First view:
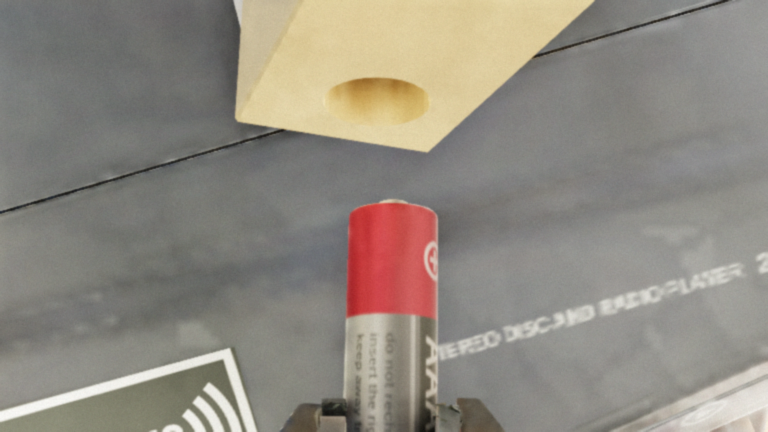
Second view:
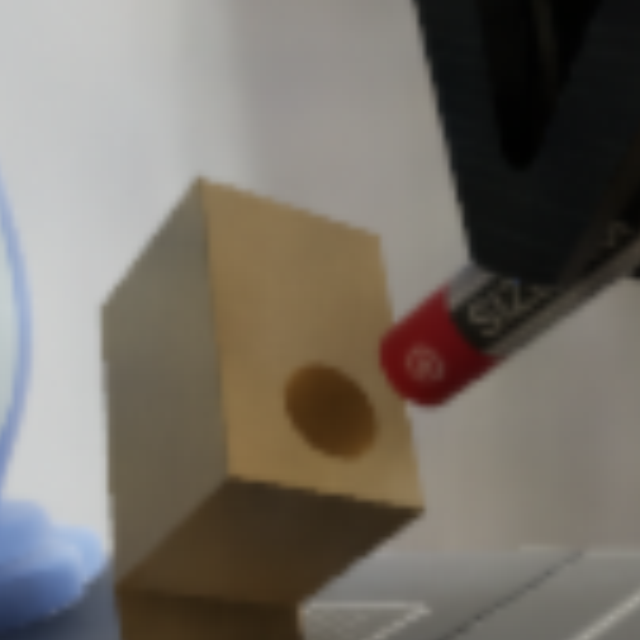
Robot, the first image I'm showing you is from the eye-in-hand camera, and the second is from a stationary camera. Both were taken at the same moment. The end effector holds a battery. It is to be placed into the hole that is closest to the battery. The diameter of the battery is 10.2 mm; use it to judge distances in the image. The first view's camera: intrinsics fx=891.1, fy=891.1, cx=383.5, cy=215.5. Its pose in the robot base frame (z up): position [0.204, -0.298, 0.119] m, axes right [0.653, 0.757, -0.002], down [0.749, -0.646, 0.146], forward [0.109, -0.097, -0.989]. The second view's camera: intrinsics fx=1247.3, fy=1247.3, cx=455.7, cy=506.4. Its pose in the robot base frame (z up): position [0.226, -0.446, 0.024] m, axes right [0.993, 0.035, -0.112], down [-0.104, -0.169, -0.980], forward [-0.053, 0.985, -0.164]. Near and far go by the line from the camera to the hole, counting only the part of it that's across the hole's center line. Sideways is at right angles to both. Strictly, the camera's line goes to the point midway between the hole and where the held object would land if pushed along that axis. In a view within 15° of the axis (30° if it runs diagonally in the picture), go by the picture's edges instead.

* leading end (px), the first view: (393, 203)
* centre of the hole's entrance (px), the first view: (376, 103)
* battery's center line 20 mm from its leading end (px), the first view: (390, 377)
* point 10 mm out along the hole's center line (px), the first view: (376, 181)
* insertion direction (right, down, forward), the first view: [0.00, -0.94, 0.33]
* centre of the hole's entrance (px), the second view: (331, 411)
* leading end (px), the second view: (408, 373)
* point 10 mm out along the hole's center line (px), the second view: (378, 368)
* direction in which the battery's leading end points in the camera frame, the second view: [-0.61, 0.37, 0.70]
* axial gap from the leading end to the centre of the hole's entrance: 11.9 mm
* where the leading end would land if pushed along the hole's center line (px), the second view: (351, 423)
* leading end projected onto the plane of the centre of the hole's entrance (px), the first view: (393, 110)
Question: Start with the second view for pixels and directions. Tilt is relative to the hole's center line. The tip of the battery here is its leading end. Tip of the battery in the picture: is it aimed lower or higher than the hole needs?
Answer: higher
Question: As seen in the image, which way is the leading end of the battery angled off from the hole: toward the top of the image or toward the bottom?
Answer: top
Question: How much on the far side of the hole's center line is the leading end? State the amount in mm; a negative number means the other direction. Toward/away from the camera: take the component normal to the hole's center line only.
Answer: +1.1
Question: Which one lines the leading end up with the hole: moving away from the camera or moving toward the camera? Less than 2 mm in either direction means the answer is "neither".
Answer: neither
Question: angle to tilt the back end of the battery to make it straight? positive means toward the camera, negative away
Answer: -2°
